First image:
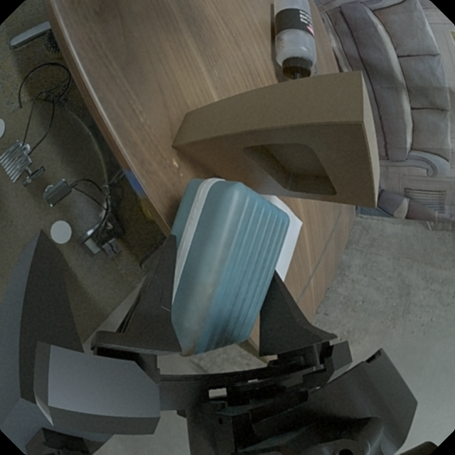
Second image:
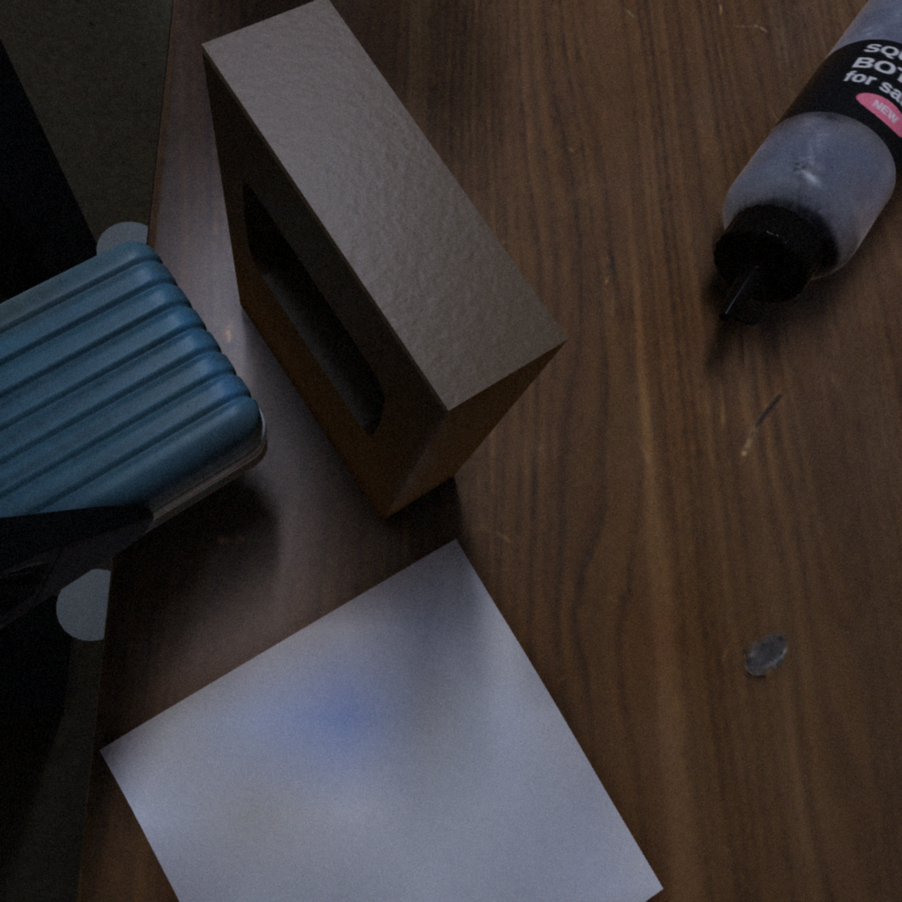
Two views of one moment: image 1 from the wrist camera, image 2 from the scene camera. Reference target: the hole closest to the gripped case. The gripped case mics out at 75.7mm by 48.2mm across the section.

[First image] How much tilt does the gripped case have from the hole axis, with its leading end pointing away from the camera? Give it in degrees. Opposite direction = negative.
-2
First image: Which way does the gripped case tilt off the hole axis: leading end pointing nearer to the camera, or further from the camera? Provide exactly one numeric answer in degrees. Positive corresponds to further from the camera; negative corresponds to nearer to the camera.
-2
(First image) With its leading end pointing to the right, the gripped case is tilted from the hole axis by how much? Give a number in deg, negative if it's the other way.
1
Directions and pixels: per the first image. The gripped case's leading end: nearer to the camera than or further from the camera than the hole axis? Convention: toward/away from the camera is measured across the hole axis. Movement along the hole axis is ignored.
further
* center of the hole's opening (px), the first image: (295, 173)
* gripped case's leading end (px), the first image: (245, 194)
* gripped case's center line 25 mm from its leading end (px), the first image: (234, 227)
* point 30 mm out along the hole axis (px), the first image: (285, 212)
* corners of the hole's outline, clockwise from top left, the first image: (236, 146), (308, 141), (339, 196), (287, 191)
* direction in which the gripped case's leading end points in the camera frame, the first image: [0.31, -0.95, 0.03]
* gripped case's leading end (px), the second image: (217, 346)
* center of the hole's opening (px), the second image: (310, 317)
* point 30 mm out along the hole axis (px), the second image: (222, 363)
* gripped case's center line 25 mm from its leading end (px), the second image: (148, 385)
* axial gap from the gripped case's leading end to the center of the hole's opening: 25 mm
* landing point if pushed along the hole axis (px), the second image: (284, 312)
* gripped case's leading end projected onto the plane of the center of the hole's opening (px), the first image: (255, 163)
